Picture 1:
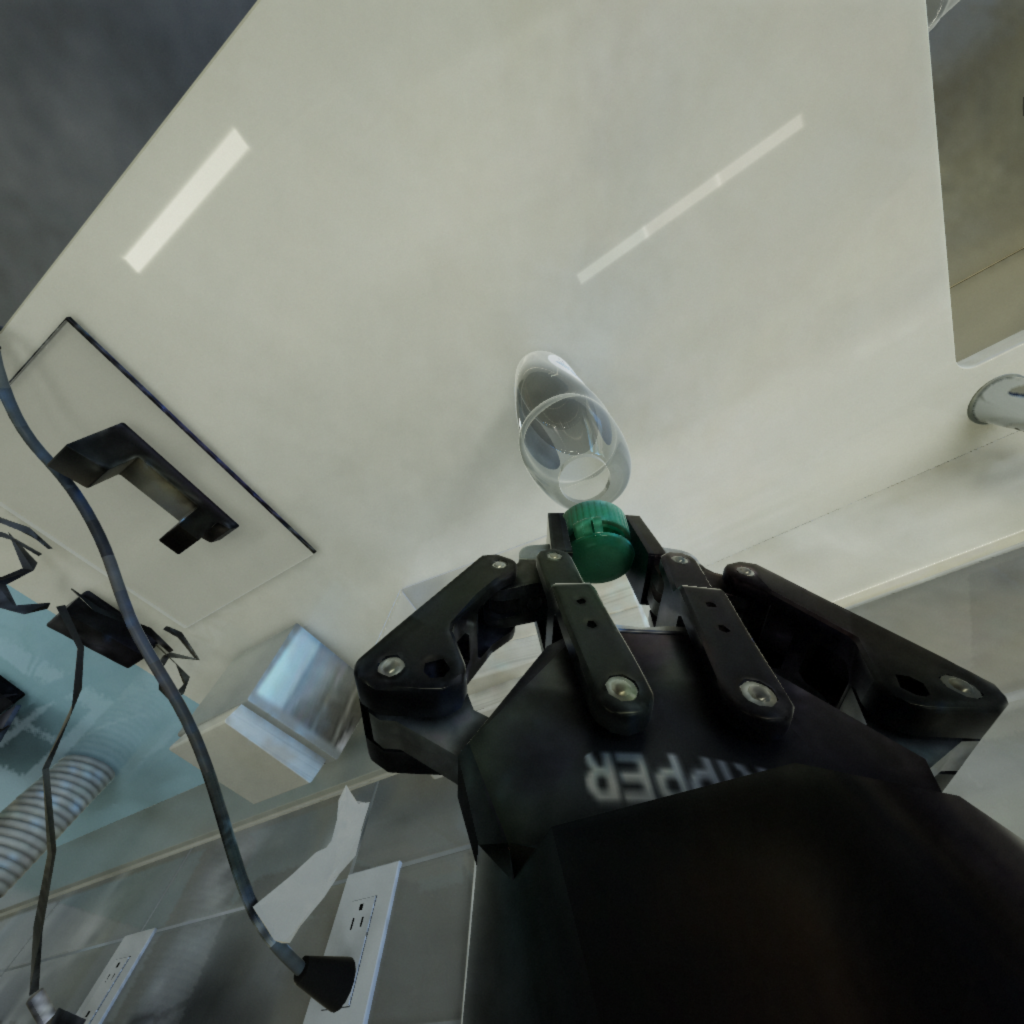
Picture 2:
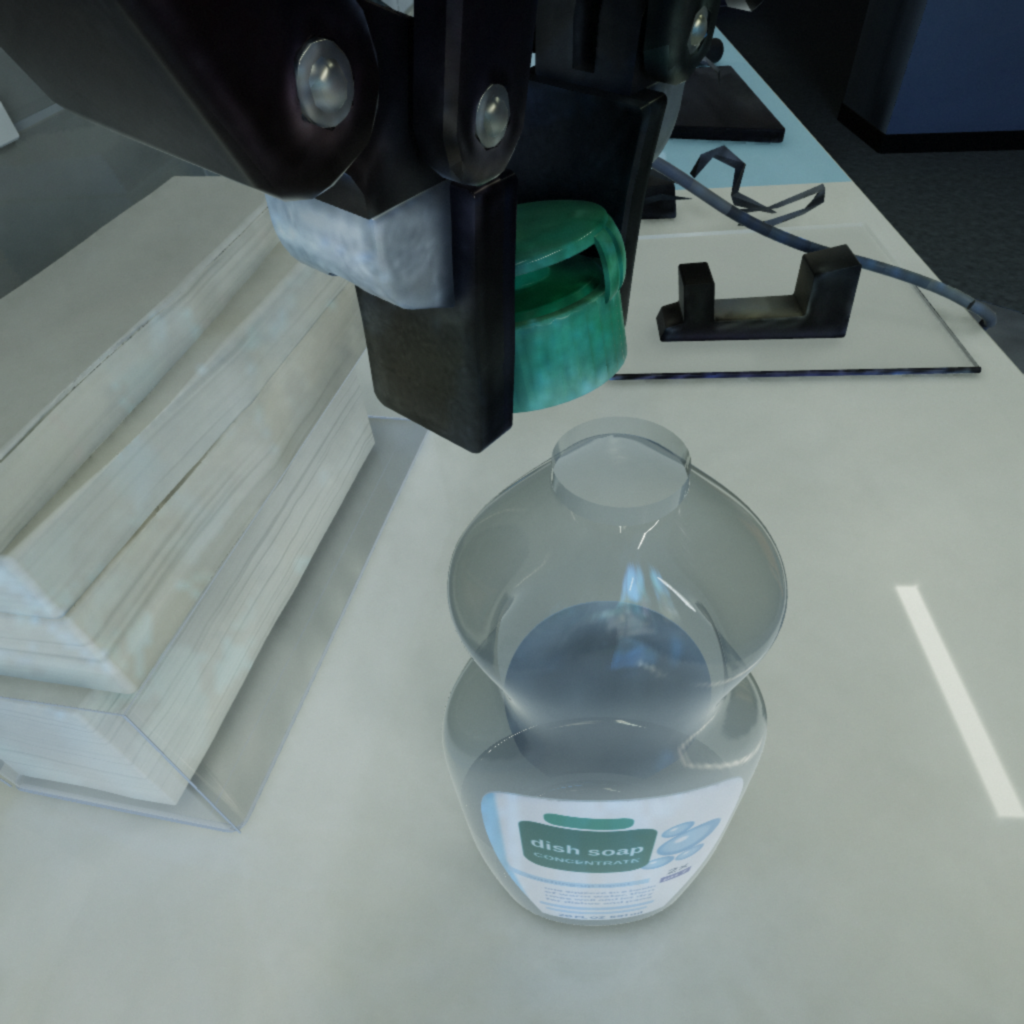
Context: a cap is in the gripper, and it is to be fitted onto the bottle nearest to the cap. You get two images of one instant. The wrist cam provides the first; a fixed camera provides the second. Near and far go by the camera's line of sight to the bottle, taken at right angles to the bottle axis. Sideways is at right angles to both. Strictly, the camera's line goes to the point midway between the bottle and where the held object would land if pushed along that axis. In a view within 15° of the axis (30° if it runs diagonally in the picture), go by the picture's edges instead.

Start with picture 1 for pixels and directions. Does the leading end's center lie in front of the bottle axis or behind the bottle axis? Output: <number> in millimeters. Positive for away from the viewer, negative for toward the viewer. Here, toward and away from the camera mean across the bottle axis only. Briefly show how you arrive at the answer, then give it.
Picture 1: leading end at (591, 526), bottle at (583, 477)
Picture 2: leading end at (534, 365), bottle at (619, 477)
Let g be the gap along the axis, d the offset away from picture 1's camera, and s the offset to the right in picture 1
s ≈ -3.4 mm
In picture 1 it looks 21.6 mm out along the axis: 0.42 g + 0.91 d + 0.02 s = 21.6
In picture 2 it looks 17.1 mm out along the axis: 0.74 g + 0.06 d - 0.67 s = 17.1
Solving: g = 18.8 mm, d = 15.1 mm
Answer: 15.1
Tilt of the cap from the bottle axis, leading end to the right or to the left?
right
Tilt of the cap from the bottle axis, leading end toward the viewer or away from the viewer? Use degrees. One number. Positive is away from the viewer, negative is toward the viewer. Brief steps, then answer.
Leading end at (591, 526)
20 mm back along its center line: (598, 559)
If it were straight, that would be at (600, 552)
The difference has a component of 7.0 px away from the viewer
At about 2.05 px/mm, that's 7.0 / 2.05 = 3.4 mm
Its tail end leans asin(3.4 / 20) = 10° that way, so its leading end points toward the viewer
Answer: -10
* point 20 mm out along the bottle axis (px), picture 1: (590, 496)
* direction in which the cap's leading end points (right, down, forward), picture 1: [0.03, -0.63, 0.77]
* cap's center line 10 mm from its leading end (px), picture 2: (521, 305)
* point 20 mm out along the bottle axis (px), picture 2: (626, 379)
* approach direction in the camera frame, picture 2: [0.07, 0.70, 0.71]
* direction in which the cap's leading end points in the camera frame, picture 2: [0.21, 0.77, 0.61]
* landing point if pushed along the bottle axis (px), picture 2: (538, 454)
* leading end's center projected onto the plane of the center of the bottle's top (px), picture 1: (585, 506)
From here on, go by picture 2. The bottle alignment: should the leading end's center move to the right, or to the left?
right
